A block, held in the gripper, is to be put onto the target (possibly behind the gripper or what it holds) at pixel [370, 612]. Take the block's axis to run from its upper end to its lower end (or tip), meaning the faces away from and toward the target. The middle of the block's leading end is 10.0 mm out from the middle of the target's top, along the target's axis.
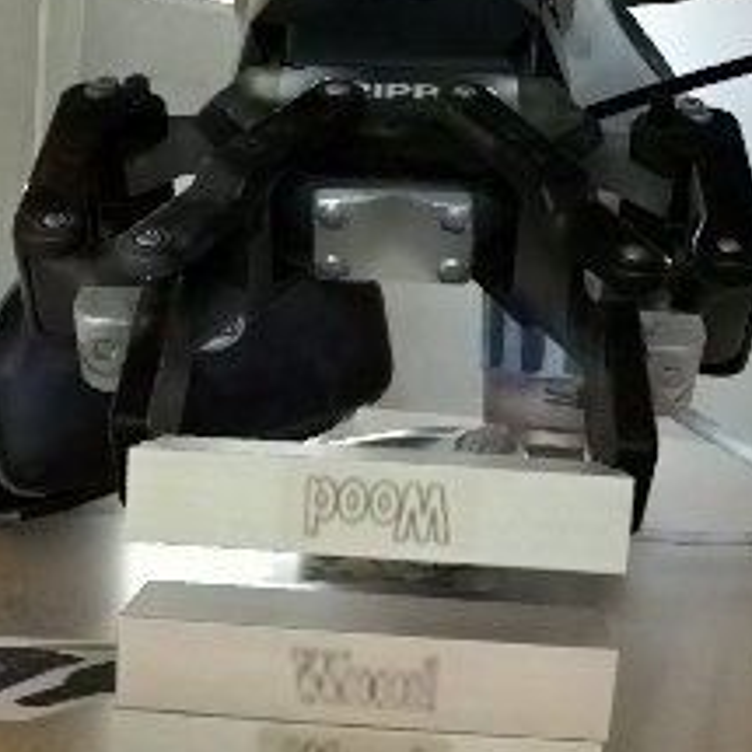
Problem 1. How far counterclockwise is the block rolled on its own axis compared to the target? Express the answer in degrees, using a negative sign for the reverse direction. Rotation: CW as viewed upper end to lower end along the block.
0

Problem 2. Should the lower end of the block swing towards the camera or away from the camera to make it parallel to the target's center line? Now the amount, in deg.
away, 4 degrees
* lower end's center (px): (377, 546)
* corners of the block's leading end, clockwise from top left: (124, 543), (154, 520), (603, 549), (627, 575)
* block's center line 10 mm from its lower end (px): (381, 482)
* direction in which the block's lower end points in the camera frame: [-0.05, 0.98, 0.17]
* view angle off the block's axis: 81 degrees
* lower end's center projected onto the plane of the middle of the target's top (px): (373, 608)
